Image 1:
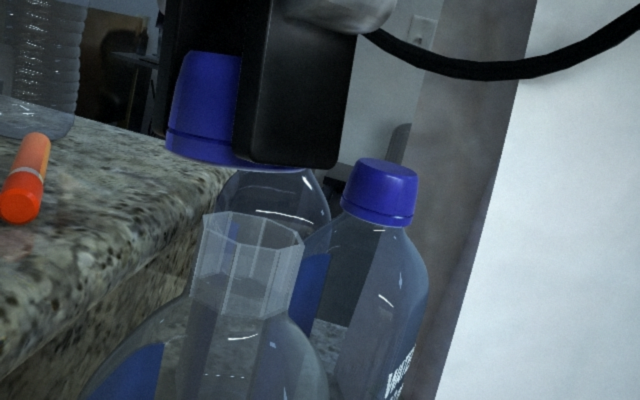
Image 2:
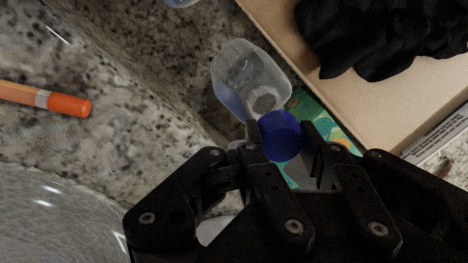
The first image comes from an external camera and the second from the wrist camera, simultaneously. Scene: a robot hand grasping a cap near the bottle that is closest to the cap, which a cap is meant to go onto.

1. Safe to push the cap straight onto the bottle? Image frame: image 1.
No. Tilt the cap's tail end 6° right and 3° closer to the camera, pivoting on its leading end. Move the cap 7 mm right and 8 mm farther from the camera. Then slide it straight on.
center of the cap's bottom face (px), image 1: (238, 159)
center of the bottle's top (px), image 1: (253, 230)
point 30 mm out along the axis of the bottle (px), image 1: (283, 108)
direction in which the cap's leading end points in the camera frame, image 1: [-0.15, 0.97, 0.19]
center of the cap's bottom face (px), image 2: (276, 130)
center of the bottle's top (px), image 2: (267, 108)
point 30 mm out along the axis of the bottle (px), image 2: (278, 123)
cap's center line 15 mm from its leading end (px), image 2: (280, 140)
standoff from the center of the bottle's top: 18 mm
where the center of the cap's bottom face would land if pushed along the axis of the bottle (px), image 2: (269, 120)
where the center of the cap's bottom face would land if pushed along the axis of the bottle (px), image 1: (221, 234)
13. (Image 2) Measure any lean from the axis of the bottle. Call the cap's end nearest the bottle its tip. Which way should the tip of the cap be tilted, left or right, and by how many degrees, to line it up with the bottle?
Left, 6 degrees
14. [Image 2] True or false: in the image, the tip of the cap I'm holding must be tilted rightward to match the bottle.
False
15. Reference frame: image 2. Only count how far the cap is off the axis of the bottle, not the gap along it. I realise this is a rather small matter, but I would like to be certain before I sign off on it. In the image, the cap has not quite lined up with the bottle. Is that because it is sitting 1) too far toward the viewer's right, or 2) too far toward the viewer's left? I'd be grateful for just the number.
1
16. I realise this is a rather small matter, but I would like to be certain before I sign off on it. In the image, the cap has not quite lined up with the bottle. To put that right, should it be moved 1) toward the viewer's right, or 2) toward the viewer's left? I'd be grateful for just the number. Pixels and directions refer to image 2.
2
